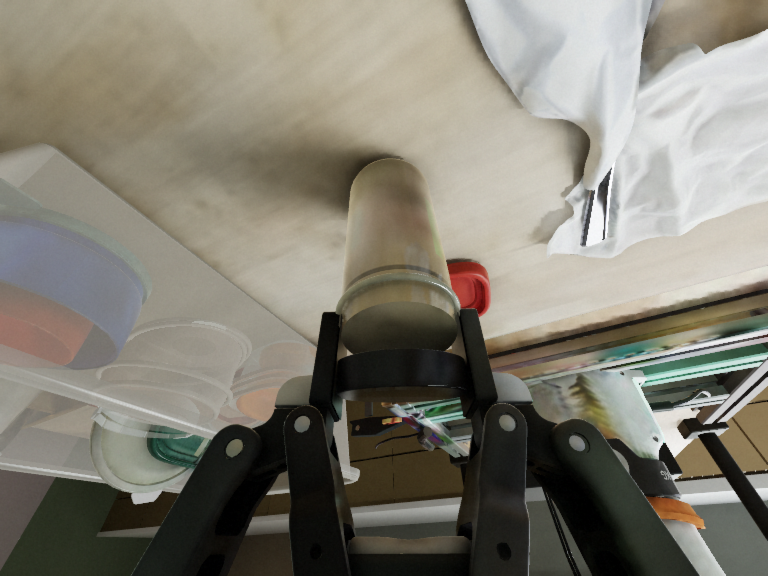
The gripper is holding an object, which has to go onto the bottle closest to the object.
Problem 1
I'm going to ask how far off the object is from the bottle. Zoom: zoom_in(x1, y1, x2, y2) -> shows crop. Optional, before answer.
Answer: zoom_in(310, 210, 560, 460)
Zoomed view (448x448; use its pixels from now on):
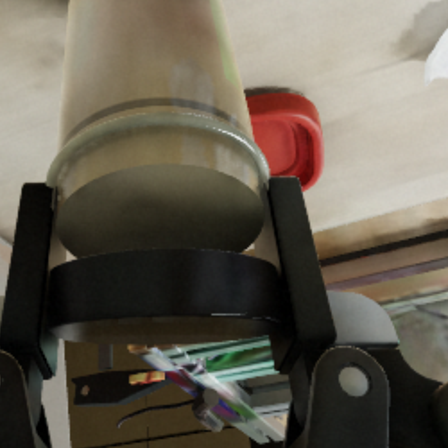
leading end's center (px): (161, 277)
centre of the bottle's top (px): (160, 228)
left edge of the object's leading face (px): (48, 280)
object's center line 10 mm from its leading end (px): (162, 325)
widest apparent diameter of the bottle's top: 208 px
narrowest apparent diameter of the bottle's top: 113 px
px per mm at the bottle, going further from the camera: 2.5
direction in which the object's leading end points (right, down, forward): [-0.01, -0.90, 0.44]
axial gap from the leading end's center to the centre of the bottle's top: 7 mm
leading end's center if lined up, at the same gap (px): (162, 259)
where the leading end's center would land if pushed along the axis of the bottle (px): (159, 247)
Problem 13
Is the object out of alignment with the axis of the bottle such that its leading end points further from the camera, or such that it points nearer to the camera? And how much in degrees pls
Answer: 15 degrees nearer
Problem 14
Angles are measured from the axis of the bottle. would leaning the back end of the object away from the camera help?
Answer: no
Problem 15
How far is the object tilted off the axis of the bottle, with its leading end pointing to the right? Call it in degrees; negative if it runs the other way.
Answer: +2
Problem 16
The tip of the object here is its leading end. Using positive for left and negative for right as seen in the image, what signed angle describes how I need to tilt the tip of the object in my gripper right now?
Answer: 2°
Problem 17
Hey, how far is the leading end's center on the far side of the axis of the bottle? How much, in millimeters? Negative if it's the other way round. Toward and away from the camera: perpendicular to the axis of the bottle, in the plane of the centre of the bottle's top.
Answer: +8
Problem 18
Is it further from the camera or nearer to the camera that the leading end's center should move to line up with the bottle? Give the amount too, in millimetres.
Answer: 8 mm nearer
